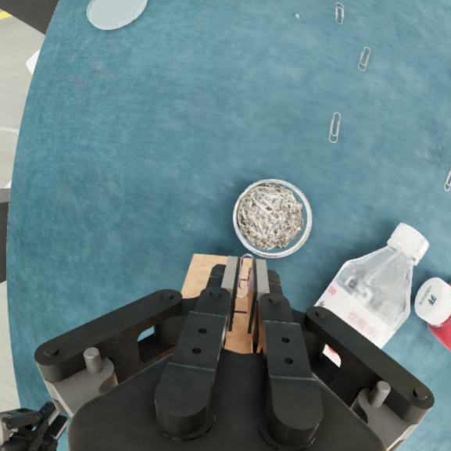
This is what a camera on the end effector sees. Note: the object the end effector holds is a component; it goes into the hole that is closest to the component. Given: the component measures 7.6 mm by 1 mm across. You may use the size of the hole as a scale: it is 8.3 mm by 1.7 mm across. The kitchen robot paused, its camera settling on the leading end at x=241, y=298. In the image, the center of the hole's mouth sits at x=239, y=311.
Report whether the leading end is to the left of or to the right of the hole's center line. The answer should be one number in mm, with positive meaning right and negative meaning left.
1
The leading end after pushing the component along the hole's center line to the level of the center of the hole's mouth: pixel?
x=240, y=306
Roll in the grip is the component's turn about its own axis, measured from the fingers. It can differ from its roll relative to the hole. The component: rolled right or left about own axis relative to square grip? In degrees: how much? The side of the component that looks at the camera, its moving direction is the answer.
Unclear from this view: somewhere between 7.0° left and 21.0° right. A closer look or another angle would help.
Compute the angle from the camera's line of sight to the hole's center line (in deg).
50.4
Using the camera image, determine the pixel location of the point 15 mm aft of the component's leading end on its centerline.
x=244, y=276
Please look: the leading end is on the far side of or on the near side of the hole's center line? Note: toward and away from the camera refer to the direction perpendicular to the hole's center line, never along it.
far side
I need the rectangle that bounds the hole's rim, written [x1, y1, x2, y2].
[231, 310, 246, 313]
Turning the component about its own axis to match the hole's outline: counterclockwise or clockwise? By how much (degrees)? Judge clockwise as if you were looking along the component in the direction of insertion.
Can't tell exactly from this view: somewhere between 9.0° clockwise and 18.0° counterclockwise. A closer look or another angle would help.
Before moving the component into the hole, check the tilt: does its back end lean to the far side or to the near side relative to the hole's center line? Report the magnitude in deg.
0.6° to the near side
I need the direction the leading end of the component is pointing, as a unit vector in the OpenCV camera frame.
[-0.04, 0.80, 0.60]
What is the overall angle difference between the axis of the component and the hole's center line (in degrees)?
1.1
